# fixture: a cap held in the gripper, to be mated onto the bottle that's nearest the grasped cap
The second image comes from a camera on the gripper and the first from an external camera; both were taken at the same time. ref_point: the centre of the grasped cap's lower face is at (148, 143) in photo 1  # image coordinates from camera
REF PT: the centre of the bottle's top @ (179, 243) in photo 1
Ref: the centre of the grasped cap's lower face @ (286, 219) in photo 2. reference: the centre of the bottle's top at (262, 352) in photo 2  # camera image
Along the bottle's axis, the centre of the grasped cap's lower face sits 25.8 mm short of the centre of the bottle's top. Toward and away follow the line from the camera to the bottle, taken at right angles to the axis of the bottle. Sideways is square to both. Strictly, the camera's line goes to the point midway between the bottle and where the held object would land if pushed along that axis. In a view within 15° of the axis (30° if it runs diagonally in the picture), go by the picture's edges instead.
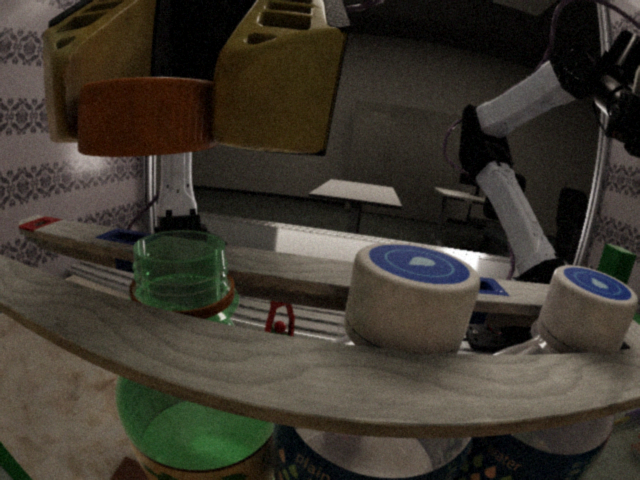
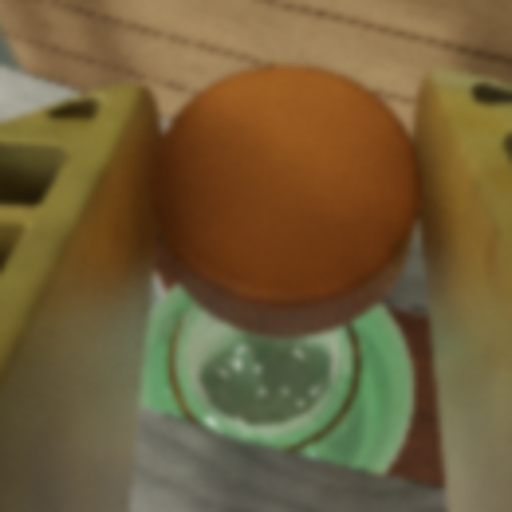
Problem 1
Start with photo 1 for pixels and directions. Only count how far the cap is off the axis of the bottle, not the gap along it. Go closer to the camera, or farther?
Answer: Farther.
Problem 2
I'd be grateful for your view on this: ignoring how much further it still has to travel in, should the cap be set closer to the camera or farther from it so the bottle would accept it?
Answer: farther
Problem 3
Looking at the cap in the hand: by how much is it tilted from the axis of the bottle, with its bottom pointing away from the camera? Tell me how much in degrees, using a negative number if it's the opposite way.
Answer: 6.8
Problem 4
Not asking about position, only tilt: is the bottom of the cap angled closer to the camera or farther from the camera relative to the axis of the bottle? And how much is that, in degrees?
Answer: 6.8° farther
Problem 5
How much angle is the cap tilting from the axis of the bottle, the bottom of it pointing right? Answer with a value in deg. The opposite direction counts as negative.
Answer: 1.1
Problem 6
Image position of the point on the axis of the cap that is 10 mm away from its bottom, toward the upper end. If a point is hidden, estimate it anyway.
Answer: (150, 95)
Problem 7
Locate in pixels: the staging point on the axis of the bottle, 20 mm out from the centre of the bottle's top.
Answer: (178, 166)
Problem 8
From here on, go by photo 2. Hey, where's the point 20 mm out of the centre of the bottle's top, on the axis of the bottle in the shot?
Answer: (259, 331)
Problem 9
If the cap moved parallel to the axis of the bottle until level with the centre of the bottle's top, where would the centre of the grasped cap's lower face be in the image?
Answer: (284, 267)
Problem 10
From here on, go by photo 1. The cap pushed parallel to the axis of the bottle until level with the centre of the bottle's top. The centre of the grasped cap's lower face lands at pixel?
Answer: (152, 262)
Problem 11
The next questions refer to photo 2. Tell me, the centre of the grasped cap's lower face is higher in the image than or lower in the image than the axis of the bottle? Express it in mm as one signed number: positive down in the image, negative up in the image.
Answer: -13.0
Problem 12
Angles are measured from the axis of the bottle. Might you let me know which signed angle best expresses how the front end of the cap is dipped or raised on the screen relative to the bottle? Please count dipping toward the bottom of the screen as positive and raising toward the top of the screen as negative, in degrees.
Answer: +6.8°
